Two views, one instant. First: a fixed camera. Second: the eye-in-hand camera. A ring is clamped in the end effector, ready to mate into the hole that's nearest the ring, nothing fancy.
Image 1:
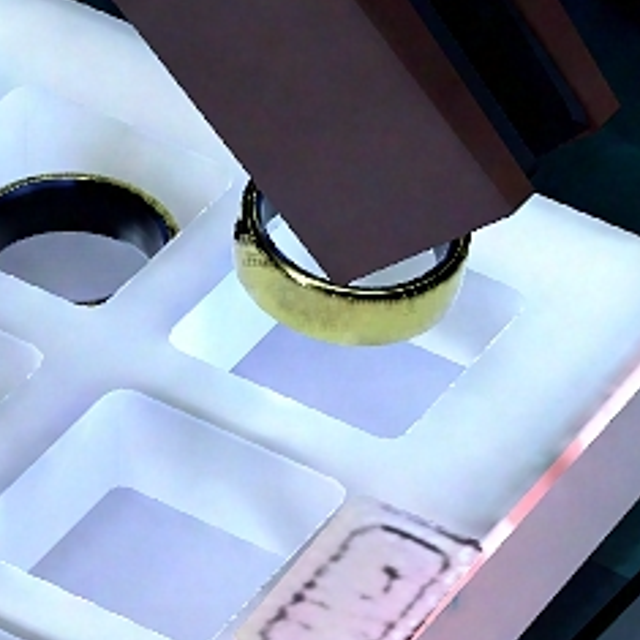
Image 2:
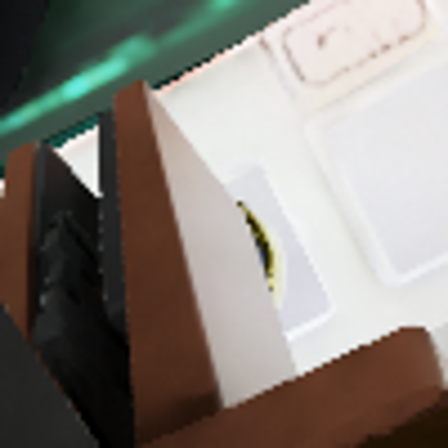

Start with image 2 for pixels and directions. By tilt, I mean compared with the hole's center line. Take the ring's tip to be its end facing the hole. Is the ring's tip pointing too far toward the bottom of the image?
Yes
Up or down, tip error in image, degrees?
Down 7°
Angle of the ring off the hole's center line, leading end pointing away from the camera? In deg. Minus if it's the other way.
-1
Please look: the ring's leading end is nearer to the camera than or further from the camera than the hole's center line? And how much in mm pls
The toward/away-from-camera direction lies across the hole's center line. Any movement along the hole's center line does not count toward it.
Nearer, 0.8 mm
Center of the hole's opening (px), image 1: (349, 319)
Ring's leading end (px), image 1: (346, 268)
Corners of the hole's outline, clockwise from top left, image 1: (164, 341), (306, 202), (531, 297), (395, 442)
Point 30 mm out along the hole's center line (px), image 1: (364, 86)
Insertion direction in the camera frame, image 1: [-0.09, 0.77, 0.64]
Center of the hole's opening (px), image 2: (216, 272)
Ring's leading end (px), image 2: (209, 275)
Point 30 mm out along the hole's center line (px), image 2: (153, 286)
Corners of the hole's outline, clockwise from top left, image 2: (103, 233), (254, 150), (336, 313), (180, 390)
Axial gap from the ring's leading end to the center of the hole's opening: 7.1 mm
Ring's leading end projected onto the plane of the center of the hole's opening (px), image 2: (222, 272)
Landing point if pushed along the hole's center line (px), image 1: (342, 321)
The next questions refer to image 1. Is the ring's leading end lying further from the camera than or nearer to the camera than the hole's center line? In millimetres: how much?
Nearer, 0.5 mm
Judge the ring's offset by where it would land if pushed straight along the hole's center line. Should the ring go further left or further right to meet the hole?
right
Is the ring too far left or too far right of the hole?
left
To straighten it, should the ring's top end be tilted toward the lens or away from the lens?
Away from the lens, 4 degrees.
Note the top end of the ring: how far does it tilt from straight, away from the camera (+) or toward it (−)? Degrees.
-4°
